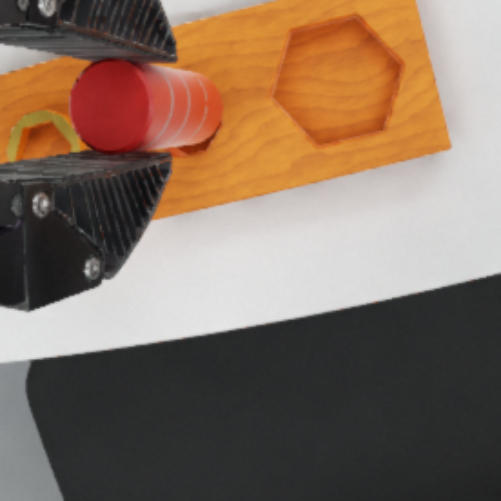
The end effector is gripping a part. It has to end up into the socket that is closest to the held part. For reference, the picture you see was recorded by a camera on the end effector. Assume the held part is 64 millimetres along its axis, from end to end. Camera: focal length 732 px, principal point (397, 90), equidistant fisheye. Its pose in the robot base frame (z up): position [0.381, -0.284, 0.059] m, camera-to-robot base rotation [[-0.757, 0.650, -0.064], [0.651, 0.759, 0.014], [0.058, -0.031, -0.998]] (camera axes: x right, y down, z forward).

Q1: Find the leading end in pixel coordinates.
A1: (188, 108)
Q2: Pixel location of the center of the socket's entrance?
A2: (183, 118)
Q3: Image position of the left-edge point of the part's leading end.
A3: (155, 108)
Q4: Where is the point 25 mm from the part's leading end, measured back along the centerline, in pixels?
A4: (162, 107)
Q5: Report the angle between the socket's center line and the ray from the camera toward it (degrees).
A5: 13
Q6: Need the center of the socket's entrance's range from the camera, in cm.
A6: 26.3 cm
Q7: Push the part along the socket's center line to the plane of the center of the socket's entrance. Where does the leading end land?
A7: (199, 108)
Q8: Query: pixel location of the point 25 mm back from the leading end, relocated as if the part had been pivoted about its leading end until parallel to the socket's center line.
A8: (170, 107)
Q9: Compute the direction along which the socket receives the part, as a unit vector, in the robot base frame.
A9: [0.00, 0.00, -1.00]
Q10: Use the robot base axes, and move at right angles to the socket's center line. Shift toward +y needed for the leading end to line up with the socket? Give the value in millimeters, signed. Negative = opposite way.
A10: -1.0
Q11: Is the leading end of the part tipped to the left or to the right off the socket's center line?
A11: Right
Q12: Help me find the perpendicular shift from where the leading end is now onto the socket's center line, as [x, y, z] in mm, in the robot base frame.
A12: [6.6, -1.0, 0.0]
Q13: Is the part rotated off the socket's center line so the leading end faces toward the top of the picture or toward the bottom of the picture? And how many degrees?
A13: 0°
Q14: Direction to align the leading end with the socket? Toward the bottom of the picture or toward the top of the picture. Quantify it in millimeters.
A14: 3.5 mm down
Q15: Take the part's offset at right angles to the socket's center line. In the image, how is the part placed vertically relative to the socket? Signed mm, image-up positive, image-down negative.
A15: +3.5 mm
